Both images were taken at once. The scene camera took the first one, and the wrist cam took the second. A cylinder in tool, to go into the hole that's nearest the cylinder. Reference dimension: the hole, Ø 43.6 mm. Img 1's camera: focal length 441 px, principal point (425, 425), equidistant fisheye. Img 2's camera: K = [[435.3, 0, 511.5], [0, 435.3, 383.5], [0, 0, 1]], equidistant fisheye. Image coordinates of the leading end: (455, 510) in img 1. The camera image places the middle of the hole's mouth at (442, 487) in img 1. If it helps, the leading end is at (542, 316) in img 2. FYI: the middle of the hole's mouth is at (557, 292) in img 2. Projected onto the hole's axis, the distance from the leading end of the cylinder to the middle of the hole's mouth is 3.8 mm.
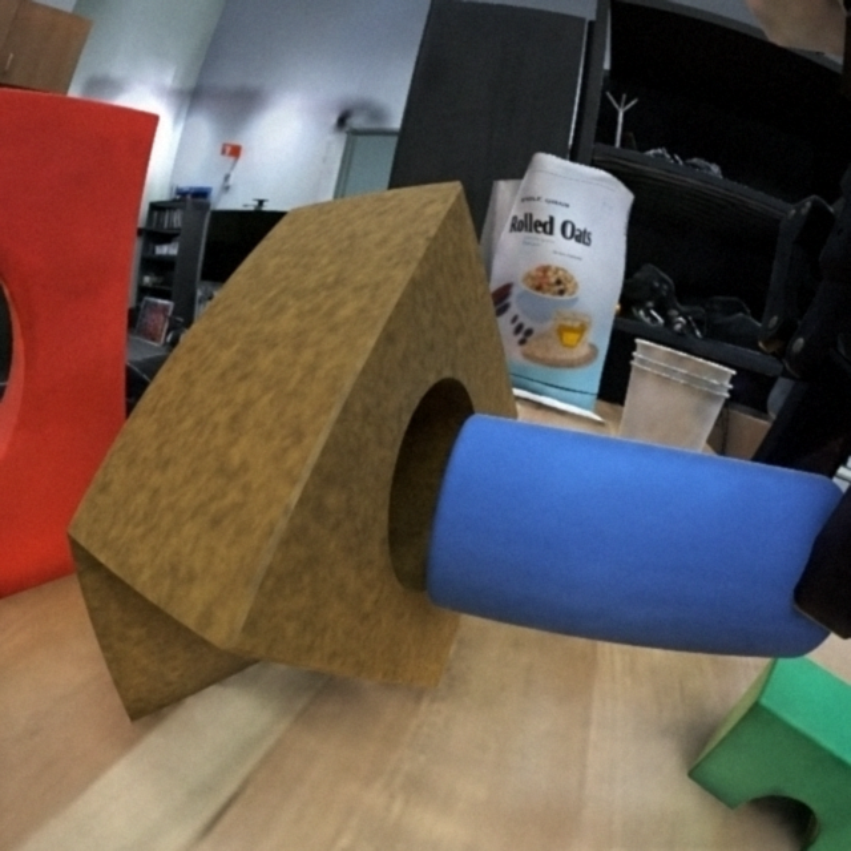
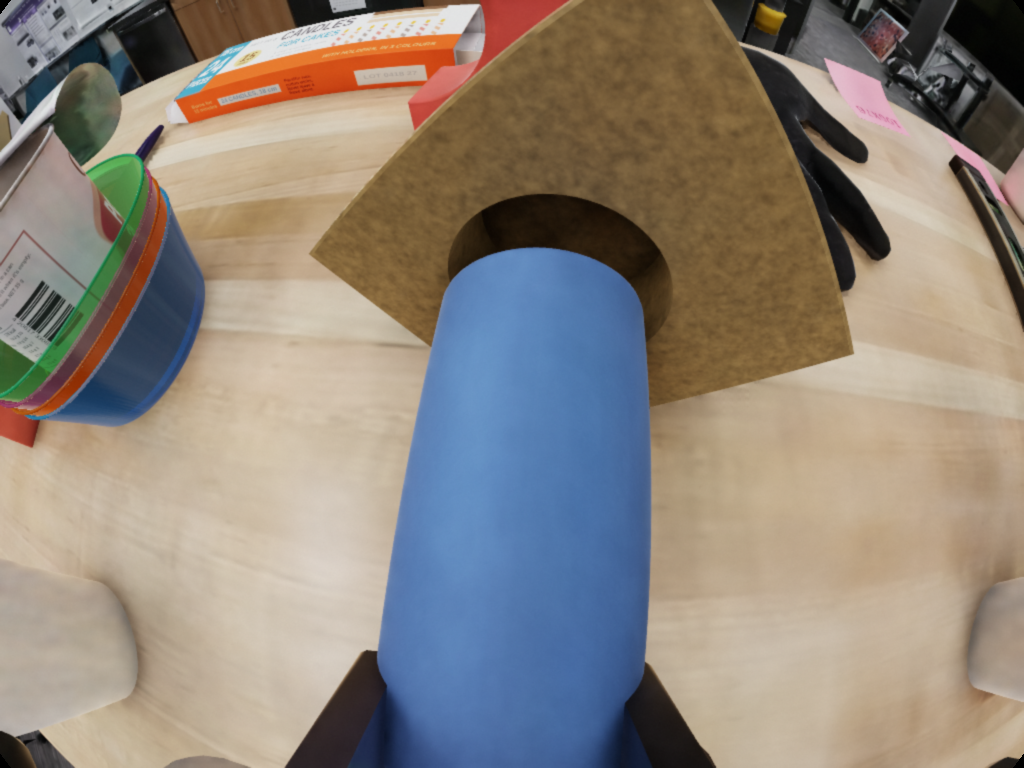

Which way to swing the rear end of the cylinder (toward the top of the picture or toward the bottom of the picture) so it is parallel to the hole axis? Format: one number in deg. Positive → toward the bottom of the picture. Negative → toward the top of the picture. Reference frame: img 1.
-1
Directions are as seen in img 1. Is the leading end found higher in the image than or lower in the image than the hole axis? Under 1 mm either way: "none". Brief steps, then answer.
Leading end at (455, 510), hole at (442, 487)
Gap along the axis ≈ 3.8 mm
Pushed straight in, it lands at (437, 506)
Its miss has a component of 19.8 px toward the bottom of the picture
Scale that way ≈ 5.02 px/mm
Offset = 19.8 / 5.02 = 3.9 mm
=> Lower
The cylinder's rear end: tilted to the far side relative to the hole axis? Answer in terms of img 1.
Yes
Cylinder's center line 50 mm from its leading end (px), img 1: (701, 553)
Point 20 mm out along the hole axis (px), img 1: (541, 503)
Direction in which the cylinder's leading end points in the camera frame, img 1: [-0.95, -0.17, 0.27]
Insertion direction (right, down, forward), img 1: [-0.91, -0.11, 0.41]
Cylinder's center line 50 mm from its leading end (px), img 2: (518, 594)
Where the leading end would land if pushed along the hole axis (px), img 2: (545, 302)
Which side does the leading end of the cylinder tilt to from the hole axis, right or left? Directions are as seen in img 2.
Left
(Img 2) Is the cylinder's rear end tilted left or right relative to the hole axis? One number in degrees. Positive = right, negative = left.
8
